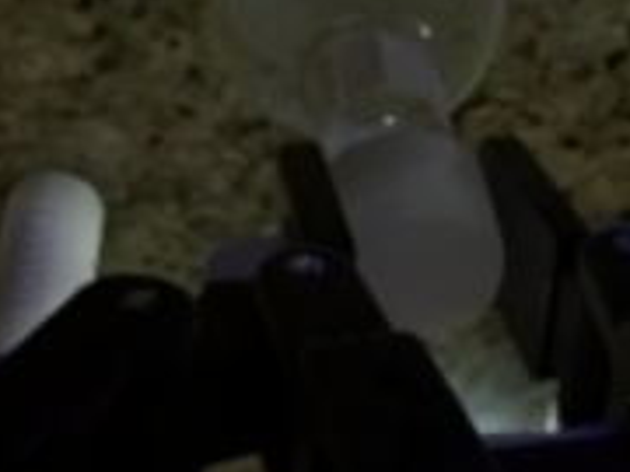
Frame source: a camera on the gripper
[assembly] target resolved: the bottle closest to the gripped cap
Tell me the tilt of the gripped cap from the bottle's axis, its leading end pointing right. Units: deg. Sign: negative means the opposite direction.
-1
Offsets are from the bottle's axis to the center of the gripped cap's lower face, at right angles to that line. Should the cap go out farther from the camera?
No
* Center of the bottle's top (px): (387, 139)
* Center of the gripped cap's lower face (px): (398, 199)
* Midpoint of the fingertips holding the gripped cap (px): (396, 194)
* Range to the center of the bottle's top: 18.5 cm
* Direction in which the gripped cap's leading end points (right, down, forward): [0.03, -0.57, 0.82]
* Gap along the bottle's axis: 12.9 mm
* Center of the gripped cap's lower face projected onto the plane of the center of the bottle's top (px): (387, 148)
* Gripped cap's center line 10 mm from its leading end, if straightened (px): (406, 242)
